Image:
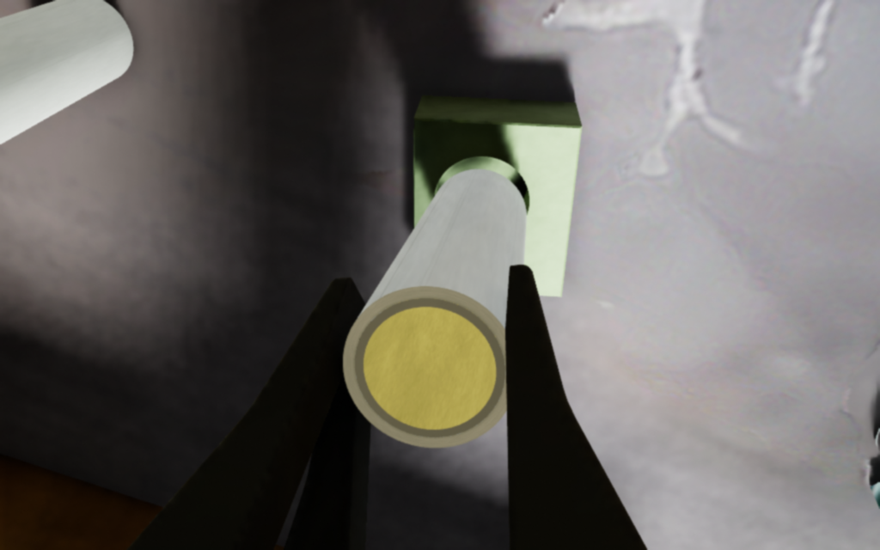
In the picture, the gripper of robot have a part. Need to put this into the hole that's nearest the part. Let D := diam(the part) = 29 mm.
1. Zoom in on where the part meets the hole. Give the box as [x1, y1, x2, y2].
[210, 30, 730, 550]
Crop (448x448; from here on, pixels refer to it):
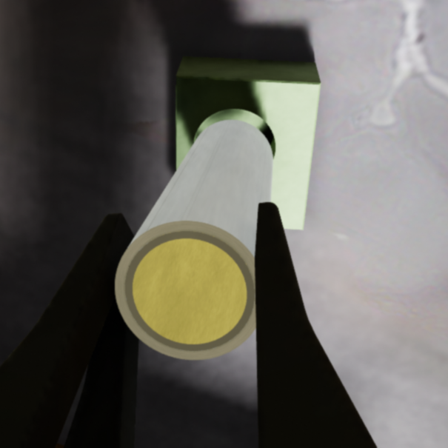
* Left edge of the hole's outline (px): (193, 144)
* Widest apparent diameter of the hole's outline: 82 px
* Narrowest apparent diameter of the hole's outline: 75 px
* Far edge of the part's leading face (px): (227, 200)
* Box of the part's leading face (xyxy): [190, 119, 272, 200]
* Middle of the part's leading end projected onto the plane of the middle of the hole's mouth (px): (232, 148)
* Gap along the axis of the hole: 10.9 mm
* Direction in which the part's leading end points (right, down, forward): [0.12, -0.30, 0.95]
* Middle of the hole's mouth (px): (234, 147)
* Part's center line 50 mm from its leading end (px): (218, 201)
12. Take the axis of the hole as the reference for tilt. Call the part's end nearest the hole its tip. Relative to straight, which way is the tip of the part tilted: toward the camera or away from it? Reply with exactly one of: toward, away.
away
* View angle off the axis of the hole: 24°
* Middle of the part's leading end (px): (231, 160)
